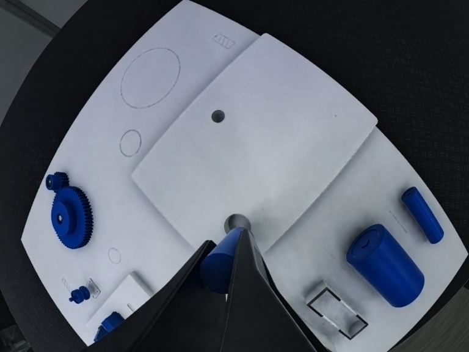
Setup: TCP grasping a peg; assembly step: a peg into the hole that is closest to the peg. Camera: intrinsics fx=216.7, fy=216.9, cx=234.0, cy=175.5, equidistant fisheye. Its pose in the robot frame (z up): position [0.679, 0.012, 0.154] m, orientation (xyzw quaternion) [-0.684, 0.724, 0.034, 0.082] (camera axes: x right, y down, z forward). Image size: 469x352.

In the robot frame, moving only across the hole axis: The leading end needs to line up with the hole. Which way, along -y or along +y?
+y
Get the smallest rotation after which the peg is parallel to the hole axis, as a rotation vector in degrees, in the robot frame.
[0, 1, 0]
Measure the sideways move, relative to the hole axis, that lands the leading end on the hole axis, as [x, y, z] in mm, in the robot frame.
[5.4, 4.0, 0.0]
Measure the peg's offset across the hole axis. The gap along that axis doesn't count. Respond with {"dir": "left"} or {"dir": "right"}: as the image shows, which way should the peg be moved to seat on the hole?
{"dir": "left"}
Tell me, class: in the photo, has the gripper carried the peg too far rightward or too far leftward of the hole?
It has carried it too far rightward.
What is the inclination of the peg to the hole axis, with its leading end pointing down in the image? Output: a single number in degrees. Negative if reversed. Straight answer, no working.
-1
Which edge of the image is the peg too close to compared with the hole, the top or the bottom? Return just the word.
bottom
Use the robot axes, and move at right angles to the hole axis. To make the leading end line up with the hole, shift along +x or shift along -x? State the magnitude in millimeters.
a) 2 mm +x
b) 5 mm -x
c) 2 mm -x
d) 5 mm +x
d
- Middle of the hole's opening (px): [237, 226]
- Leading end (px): [240, 240]
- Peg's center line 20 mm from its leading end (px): [234, 251]
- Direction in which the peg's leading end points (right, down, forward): [0.17, 0.04, 0.98]
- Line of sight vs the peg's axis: 17 degrees
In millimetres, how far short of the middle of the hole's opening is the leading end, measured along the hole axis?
Can't tell exactly from nearly end-on: probably 6 to 21 mm. A look from the side would help.
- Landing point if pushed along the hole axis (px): [244, 235]
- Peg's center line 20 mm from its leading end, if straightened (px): [234, 250]
